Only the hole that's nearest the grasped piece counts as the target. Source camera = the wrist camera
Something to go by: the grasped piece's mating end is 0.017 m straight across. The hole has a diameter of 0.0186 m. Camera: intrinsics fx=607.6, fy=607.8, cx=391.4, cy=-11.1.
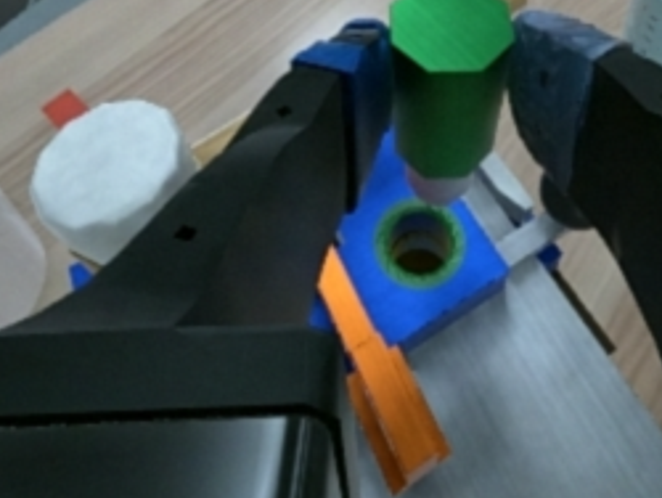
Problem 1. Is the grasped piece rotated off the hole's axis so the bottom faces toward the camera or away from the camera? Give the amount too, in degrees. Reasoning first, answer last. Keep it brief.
Bottom at (438, 180)
50 mm back along its center line: (447, 65)
If it were straight, that would be at (443, 61)
The difference has a component of 3.7 px toward the camera
At about 4.07 px/mm, that's 3.7 / 4.07 = 0.9 mm
Its upper end leans asin(0.9 / 50) = 1° that way, so its bottom points away from the camera
So: away, 1 deg
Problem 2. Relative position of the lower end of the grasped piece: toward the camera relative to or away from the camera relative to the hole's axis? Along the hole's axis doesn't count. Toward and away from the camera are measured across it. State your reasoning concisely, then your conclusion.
Bottom at (438, 180), hole at (419, 240)
Gap along the axis ≈ 33.1 mm
Pushed straight in, it lands at (435, 232)
Its miss has a component of 9.0 px away from the camera
Scale that way ≈ 3.39 px/mm
Offset = 9.0 / 3.39 = 2.7 mm
So: away
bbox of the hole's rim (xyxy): [385, 208, 452, 275]
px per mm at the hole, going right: 3.4
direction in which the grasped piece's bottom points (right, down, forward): [0.02, 0.68, 0.73]
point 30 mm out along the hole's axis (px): (419, 194)
